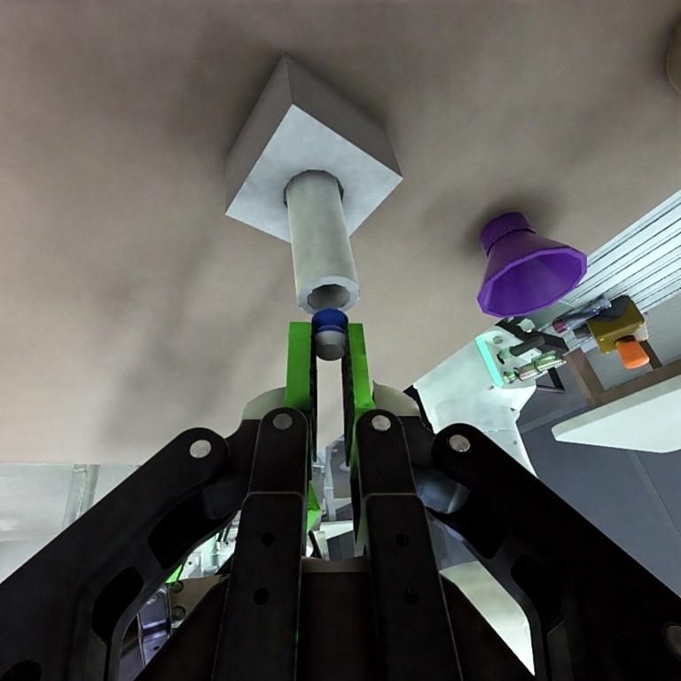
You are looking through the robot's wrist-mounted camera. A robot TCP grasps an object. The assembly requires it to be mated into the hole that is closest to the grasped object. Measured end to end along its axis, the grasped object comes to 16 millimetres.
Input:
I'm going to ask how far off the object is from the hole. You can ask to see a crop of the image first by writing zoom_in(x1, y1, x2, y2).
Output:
zoom_in(260, 250, 370, 360)
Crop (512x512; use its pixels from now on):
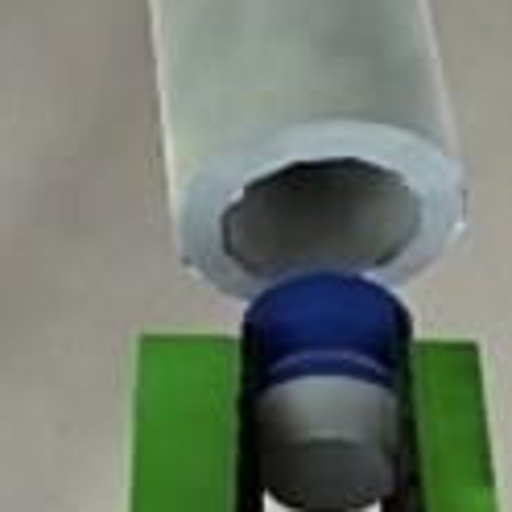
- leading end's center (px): (327, 308)
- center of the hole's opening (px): (322, 224)
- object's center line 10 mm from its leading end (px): (327, 411)
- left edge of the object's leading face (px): (250, 313)
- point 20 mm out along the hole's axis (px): (357, 452)
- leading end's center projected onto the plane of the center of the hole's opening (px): (320, 266)
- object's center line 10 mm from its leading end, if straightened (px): (343, 418)
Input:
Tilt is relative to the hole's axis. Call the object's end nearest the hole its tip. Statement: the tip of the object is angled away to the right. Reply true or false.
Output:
true
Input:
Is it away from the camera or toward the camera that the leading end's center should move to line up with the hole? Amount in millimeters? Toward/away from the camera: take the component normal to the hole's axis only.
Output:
5.1 mm toward
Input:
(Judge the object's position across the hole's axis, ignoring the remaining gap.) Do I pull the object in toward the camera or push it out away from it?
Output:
Pull it in toward the camera, 5.1 mm.
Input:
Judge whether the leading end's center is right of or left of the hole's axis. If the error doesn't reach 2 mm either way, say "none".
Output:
none
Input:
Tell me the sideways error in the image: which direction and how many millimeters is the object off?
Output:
Left, 0.6 mm
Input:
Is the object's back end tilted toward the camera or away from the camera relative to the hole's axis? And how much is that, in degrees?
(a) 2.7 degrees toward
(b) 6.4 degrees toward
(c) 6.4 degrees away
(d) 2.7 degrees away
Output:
b
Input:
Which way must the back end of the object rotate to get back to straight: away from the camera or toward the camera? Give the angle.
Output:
Away from the camera, 6.4°
